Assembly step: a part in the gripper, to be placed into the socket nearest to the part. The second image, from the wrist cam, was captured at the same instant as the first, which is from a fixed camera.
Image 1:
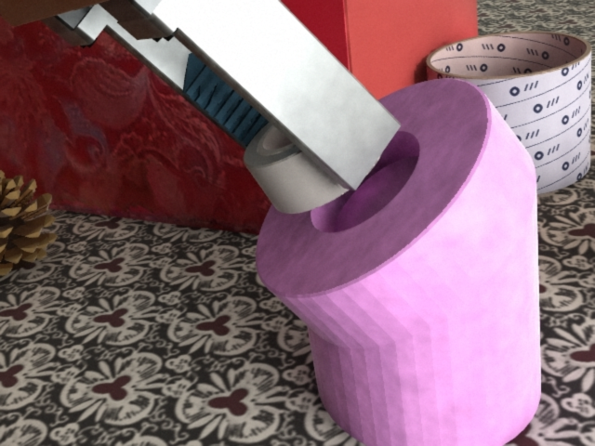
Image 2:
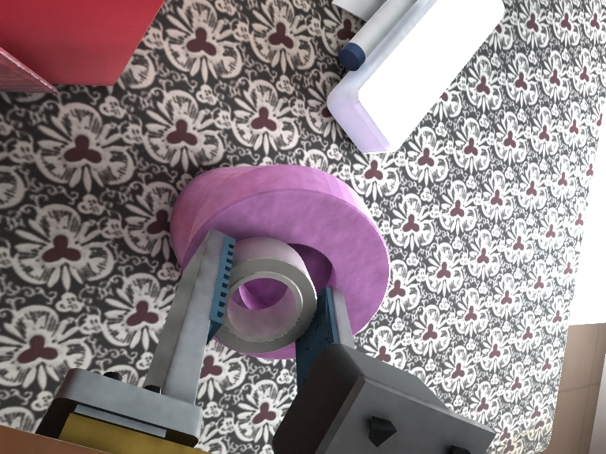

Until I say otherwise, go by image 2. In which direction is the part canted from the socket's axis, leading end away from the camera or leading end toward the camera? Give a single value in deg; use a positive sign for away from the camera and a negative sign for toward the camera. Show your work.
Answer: Leading end at (258, 283)
10 mm back along its center line: (260, 295)
If it were straight, that would be at (258, 299)
The difference has a component of 2.8 px toward the camera
At about 2.13 px/mm, that's 2.8 / 2.13 = 1.3 mm
Its tail end leans asin(1.3 / 10) = 7° that way, so its leading end points away from the camera
=> 7
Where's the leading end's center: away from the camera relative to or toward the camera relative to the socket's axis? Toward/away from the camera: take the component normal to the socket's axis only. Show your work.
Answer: Image 2: leading end at (258, 283), socket at (288, 284)
Image 1: leading end at (328, 172), socket at (363, 180)
Let g be the gap along the axis, d the offset away from image 2's camera, and s the offset to the right in image 2
s ≈ -12.0 mm
In image 2 it looks -2.1 mm out along the axis: 0.6 g + 0.8 d + 0.05 s = -2.1
In image 1 it looks 9.1 mm out along the axis: 0.88 g - 0.37 d - 0.29 s = 9.1
Solving: g = 4.3 mm, d = -5.1 mm
=> toward
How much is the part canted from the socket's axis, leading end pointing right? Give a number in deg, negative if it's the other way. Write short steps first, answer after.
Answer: Leading end at (258, 283)
10 mm back along its center line: (260, 295)
If it were straight, that would be at (258, 299)
The difference has a component of 2.4 px right
At about 2.7 px/mm, that's 2.4 / 2.7 = 0.9 mm
Its tail end leans asin(0.9 / 10) = 5° that way, so its leading end points left
=> -5
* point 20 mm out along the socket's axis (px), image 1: (322, 135)
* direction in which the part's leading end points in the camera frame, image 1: [0.52, 0.75, 0.42]
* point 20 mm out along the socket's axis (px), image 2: (291, 317)
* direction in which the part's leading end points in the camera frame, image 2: [-0.18, -0.36, 0.92]
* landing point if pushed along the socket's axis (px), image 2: (257, 276)
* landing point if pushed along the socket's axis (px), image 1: (336, 181)
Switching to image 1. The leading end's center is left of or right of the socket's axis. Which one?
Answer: left
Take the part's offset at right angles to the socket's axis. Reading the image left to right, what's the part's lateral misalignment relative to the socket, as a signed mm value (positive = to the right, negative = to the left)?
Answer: -6.2 mm
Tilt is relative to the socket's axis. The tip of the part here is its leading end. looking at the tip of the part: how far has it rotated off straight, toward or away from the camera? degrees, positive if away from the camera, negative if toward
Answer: -3°
